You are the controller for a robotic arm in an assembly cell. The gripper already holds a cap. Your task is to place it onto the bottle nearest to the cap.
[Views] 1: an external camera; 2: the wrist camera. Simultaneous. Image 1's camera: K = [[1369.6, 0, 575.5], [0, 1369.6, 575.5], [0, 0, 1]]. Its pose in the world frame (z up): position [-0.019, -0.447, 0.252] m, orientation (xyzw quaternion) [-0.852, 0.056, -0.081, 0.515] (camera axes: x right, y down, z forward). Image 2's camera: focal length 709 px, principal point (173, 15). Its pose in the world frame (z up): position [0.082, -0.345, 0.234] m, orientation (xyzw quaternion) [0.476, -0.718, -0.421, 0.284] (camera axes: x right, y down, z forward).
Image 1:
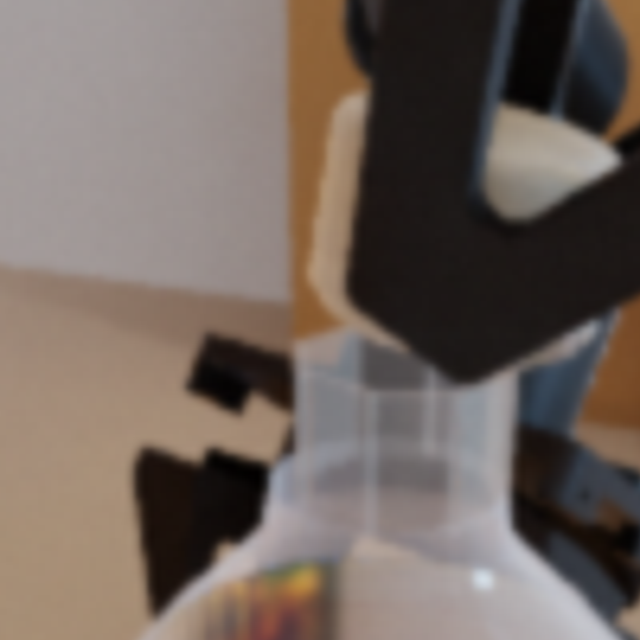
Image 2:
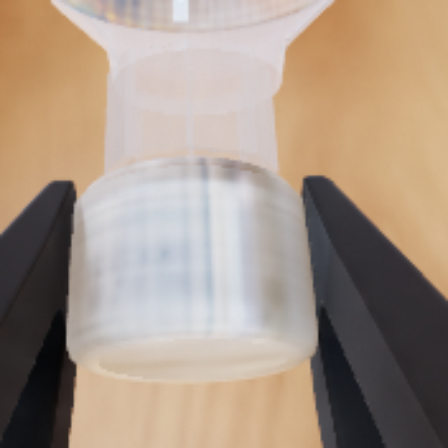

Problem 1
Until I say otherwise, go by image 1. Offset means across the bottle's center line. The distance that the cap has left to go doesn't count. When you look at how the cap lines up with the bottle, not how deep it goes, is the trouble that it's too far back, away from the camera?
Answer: No
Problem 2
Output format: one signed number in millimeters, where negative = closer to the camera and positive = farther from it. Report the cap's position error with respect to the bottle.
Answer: -0.9
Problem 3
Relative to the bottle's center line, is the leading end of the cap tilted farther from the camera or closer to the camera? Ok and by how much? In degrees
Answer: 2.8° farther
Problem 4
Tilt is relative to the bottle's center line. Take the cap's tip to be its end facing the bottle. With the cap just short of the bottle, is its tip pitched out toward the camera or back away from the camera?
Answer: Back away from the camera
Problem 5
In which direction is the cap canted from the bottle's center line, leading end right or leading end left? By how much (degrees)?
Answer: 7.7° left
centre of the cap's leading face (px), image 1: (451, 317)
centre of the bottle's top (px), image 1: (404, 357)
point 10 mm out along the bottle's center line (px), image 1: (406, 262)
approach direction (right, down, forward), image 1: [-0.08, 0.89, 0.46]
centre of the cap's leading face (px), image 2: (188, 199)
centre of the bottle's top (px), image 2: (190, 173)
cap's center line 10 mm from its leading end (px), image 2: (190, 277)
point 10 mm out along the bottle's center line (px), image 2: (192, 248)
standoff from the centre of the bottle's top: 4.8 mm
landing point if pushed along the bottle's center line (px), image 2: (187, 163)
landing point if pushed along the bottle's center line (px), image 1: (449, 362)
